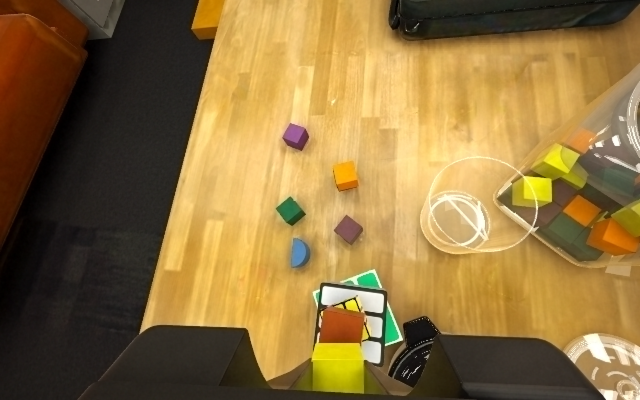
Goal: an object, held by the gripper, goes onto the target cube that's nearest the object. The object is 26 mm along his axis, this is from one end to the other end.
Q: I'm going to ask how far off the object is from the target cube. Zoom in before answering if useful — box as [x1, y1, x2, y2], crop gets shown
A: [260, 230, 430, 400]
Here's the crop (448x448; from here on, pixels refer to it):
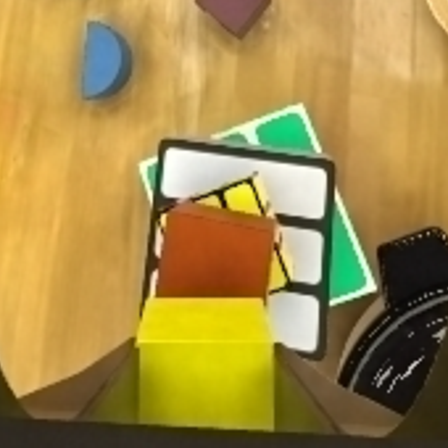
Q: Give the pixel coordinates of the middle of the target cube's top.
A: (211, 279)
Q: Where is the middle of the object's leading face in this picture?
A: (206, 361)
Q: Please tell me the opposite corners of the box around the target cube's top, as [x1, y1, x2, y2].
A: [148, 209, 274, 354]
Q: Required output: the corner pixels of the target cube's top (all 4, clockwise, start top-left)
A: (166, 209), (274, 231), (260, 354), (148, 327)
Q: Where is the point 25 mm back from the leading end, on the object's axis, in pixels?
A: (206, 417)
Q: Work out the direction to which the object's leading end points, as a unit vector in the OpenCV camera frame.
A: [0.06, 0.19, 0.98]
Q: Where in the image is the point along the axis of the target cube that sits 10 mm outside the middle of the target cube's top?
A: (205, 288)
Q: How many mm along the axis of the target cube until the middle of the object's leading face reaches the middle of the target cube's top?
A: Unclear when looking along the axis: probably 0 to 10 mm. A look from the side would settle it.
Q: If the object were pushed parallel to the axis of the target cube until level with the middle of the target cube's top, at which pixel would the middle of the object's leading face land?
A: (210, 350)
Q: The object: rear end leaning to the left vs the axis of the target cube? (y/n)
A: no
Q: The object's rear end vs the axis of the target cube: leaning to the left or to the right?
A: right
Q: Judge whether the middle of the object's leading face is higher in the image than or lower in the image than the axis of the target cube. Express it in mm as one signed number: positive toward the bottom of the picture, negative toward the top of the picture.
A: 14.7
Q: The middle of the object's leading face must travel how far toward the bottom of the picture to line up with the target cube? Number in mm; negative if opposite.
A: -14.7
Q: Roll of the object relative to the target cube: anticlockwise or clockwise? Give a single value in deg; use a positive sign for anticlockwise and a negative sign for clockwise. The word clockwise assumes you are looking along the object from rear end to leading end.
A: 10.0
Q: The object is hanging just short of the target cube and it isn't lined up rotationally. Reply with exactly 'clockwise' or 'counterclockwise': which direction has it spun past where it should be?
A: counterclockwise
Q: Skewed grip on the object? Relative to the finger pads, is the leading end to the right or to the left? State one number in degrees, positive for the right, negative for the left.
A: -0.1
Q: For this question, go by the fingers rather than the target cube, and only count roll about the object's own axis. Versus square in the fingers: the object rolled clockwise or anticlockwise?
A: anticlockwise
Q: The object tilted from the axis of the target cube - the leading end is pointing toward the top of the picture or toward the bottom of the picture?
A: up
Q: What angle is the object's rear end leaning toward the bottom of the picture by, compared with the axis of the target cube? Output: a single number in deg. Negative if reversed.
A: 4.5
